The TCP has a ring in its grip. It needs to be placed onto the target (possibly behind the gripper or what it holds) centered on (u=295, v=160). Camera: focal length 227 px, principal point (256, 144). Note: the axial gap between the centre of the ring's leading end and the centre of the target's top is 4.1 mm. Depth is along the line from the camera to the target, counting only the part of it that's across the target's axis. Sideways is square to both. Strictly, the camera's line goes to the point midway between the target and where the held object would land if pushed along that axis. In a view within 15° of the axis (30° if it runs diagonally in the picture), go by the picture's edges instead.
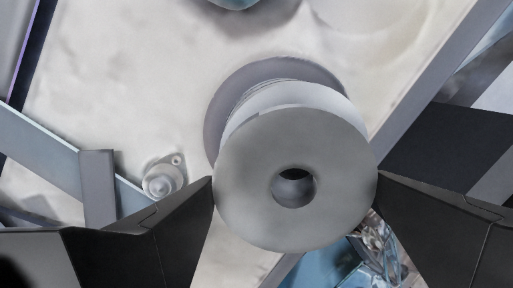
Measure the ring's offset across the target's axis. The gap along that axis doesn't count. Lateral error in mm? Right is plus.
-6.4 mm

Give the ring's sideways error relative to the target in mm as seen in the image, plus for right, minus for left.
-6.4 mm

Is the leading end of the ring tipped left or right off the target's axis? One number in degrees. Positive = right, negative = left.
5.0

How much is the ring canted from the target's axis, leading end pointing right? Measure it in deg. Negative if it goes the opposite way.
5.0

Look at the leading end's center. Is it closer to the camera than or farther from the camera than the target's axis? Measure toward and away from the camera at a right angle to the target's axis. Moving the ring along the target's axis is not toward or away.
Farther

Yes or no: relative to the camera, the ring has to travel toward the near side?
Yes
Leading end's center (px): (291, 180)
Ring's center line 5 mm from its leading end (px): (293, 185)
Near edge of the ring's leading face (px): (254, 114)
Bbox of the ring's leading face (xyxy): [215, 104, 369, 241]
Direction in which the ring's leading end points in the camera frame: [0.01, -0.33, 0.94]
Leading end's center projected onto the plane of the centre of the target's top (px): (289, 176)
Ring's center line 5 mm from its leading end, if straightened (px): (293, 185)
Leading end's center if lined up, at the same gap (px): (297, 163)
